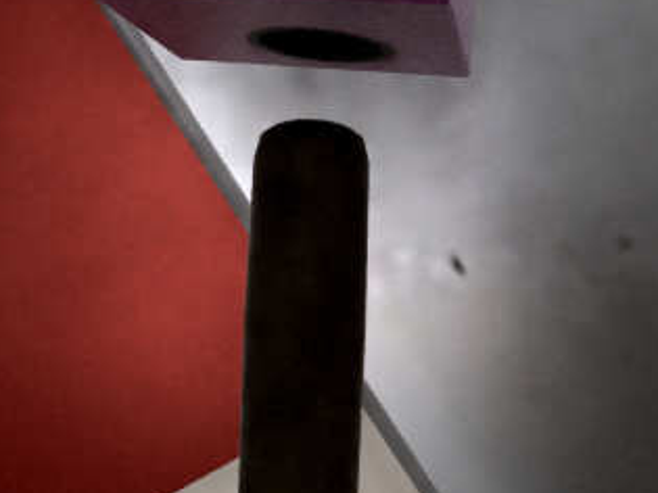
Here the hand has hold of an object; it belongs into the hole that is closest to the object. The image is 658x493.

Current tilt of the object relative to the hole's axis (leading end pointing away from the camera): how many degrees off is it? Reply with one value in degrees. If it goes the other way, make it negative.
11
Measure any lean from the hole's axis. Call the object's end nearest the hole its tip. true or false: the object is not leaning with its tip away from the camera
false
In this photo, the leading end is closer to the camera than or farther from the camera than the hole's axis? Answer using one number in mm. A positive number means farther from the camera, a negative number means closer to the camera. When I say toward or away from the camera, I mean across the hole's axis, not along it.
3.3
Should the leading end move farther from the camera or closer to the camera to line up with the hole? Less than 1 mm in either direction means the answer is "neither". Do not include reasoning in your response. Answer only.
Closer
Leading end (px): (312, 133)
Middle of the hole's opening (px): (321, 46)
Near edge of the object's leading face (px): (313, 115)
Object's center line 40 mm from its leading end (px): (300, 423)
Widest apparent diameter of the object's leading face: 107 px
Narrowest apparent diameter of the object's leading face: 36 px
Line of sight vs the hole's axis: 78 deg
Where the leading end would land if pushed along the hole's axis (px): (320, 51)
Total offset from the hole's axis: 3.3 mm
